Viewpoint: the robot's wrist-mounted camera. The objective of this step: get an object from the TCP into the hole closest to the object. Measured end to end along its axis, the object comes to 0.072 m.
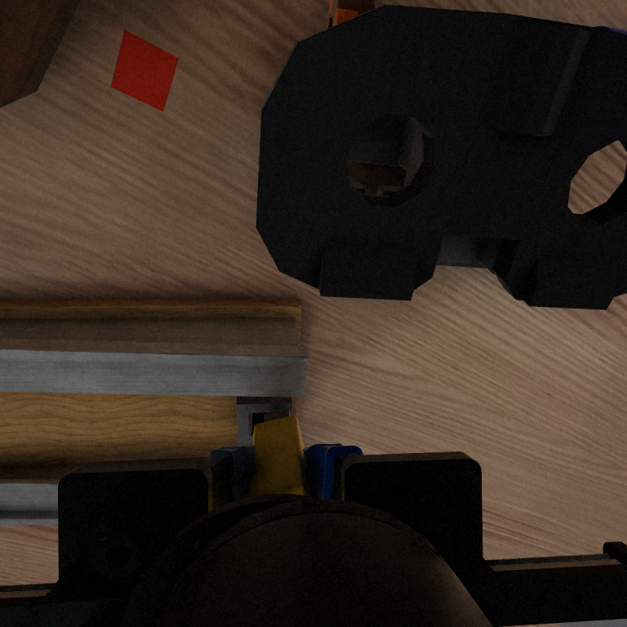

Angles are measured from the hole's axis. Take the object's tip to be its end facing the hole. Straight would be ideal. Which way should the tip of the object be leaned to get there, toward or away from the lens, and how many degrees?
Toward the lens, 18°
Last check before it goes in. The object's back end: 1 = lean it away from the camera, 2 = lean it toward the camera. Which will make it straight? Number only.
1
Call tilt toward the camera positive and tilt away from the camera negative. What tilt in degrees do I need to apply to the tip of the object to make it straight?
+18°
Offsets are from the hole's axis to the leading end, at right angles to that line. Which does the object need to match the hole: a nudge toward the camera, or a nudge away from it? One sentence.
It needs a nudge away from the camera.
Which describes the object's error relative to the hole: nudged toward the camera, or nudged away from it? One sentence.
It's nudged toward the camera.
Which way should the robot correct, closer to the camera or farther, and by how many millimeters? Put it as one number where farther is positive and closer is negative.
+7.4 mm
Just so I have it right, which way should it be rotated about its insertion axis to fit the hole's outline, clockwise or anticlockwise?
Clockwise
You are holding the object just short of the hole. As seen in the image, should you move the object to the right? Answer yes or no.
No
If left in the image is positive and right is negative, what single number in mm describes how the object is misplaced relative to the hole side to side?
-7.5 mm
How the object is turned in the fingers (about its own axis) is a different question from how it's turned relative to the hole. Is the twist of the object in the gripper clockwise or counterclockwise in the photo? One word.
counterclockwise
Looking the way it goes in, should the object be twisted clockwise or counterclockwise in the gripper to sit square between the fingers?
It should be twisted clockwise in the gripper.
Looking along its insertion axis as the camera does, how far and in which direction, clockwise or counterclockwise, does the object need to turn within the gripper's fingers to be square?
It needs to turn 12° clockwise in the fingers.
